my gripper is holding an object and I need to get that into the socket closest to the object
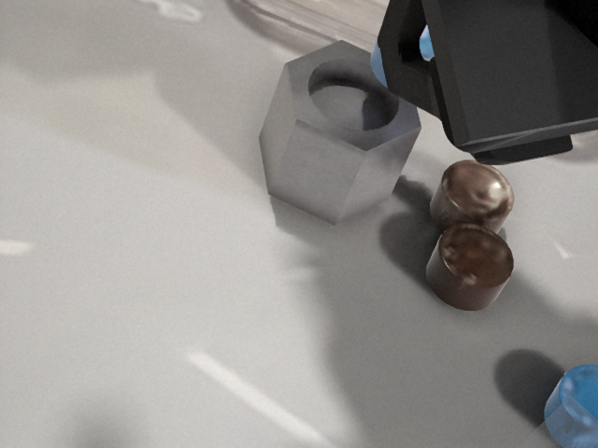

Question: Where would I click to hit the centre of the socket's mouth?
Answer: (353, 94)
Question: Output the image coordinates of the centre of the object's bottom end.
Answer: (407, 70)
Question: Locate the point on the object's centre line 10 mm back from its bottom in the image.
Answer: (418, 42)
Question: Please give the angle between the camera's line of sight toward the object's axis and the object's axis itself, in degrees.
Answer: 46.6 degrees
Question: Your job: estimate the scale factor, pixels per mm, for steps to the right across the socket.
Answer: 4.1
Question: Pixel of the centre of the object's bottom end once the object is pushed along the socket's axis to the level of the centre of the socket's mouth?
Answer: (401, 83)
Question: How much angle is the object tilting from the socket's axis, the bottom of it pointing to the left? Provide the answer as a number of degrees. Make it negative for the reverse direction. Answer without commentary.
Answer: -0.9
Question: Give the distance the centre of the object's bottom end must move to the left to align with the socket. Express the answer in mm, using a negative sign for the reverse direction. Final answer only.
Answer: 9.7
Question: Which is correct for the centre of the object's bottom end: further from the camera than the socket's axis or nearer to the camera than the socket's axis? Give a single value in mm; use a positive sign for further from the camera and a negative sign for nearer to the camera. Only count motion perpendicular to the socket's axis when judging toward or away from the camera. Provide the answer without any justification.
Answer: 9.8
